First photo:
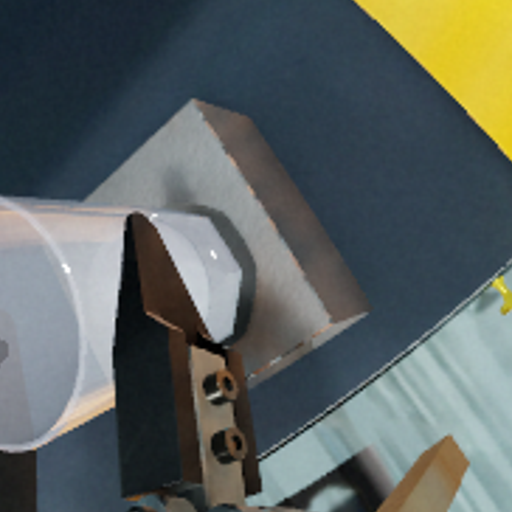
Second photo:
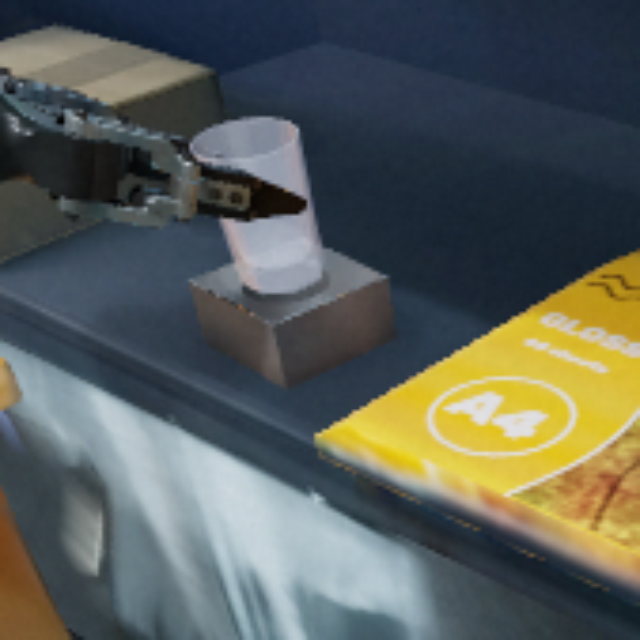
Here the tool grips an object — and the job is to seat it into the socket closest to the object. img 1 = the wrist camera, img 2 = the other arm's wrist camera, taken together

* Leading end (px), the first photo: (177, 283)
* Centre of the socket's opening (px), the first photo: (183, 283)
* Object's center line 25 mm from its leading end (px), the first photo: (122, 296)
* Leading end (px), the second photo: (285, 276)
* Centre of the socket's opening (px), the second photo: (286, 282)
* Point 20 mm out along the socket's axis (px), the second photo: (278, 245)
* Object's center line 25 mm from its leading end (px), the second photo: (271, 229)
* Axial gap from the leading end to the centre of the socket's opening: 4 mm
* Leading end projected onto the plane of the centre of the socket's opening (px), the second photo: (286, 283)
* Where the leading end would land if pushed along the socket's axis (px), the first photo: (183, 283)

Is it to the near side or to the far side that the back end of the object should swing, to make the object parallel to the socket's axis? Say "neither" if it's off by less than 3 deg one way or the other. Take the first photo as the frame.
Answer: neither

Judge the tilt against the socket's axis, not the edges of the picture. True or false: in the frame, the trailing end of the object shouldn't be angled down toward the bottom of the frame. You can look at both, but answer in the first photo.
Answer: True

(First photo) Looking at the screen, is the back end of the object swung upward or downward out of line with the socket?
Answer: downward
